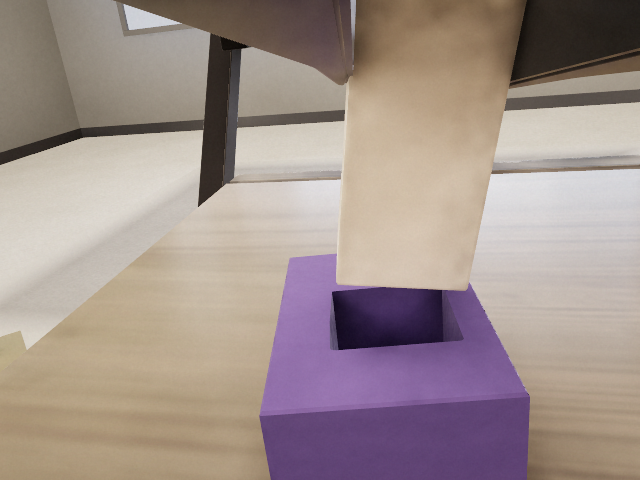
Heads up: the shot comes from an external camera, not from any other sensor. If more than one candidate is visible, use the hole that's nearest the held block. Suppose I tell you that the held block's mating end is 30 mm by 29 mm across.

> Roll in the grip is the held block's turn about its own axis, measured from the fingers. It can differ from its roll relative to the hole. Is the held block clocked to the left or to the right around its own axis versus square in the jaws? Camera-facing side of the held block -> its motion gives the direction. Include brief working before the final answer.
Across its leading end, its midline runs from x=336, y=254 to x=456, y=262
Square in the fingers, that would run from x=336, y=255 to x=455, y=261
So it's rolled about 2° to the left
Answer: Left
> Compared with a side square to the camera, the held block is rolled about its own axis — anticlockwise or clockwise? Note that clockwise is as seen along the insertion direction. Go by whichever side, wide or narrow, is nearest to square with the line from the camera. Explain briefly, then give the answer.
Across its leading end, its midline runs from x=336, y=254 to x=456, y=262
Square to the camera, that would run from x=337, y=249 to x=457, y=267
So it's rolled about 9° anticlockwise
Answer: Anticlockwise
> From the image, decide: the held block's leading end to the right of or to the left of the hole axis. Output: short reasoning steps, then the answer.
Leading end at x=396, y=258, hole at x=390, y=313
Gap along the axis ≈ 15.1 mm
Pushed straight in, it lands at x=399, y=312
Its miss has a component of 9.2 px to the right
Scale that way ≈ 3.96 px/mm
Offset = 9.2 / 3.96 = 2.3 mm
Answer: Right
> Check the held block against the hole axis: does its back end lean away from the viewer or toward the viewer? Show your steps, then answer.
If it were straight, the held block would be seen about 66° from end-on
It's seen about 60° from end-on
Its back end leans 66 - 60 = 6° toward the viewer, so its leading end points away from the viewer
Answer: Toward
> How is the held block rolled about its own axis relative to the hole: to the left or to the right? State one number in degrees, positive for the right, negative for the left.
-1
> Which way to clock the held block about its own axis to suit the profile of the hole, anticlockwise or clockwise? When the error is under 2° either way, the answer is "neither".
neither
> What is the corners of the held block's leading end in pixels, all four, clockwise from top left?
x=337, y=227, x=446, y=234, x=467, y=296, x=335, y=286
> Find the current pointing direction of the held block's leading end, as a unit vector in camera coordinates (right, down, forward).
[-0.06, 0.88, 0.48]
